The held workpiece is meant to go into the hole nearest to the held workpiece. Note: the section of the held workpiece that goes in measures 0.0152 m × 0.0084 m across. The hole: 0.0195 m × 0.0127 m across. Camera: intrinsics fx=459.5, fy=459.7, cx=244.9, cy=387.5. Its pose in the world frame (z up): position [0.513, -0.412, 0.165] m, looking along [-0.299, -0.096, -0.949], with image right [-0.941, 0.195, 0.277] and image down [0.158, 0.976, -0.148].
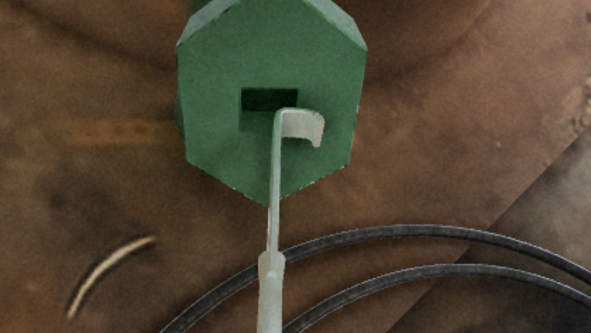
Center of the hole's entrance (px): (268,110)
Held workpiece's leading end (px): (297,121)
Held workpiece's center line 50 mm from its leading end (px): (298,226)
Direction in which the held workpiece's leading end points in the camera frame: [0.06, -0.85, 0.53]
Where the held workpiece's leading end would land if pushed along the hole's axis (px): (296,115)
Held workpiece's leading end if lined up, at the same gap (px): (268,116)
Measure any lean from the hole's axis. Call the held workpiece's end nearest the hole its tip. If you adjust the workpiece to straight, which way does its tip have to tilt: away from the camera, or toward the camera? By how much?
Away from the camera, 9 degrees
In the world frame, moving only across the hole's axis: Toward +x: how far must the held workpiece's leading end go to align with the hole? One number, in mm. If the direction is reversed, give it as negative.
+8.5
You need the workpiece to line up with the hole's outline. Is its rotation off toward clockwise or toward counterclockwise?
It's off toward clockwise.
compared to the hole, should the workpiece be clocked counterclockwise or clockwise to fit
counterclockwise
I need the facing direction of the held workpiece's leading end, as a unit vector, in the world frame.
[-0.35, -0.87, -0.36]
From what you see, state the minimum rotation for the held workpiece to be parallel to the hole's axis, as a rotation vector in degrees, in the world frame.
[8, -3, -2]
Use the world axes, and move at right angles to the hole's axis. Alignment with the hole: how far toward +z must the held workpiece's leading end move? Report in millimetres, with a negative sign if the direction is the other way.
-1.6
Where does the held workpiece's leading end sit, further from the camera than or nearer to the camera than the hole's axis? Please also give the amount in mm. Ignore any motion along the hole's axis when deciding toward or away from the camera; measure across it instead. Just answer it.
Further, 2.2 mm
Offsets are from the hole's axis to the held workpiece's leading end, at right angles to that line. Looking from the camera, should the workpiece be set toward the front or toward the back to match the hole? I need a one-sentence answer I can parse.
It should be set toward the front.
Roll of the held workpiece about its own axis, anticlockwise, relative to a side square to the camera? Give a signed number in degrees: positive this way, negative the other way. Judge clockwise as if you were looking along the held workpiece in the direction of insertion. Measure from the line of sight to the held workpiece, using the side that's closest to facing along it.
-9
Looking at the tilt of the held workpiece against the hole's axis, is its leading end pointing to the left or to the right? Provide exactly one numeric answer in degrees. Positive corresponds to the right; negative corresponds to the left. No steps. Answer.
+2
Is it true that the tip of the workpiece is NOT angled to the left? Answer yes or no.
yes
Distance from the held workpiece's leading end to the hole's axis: 9.1 mm
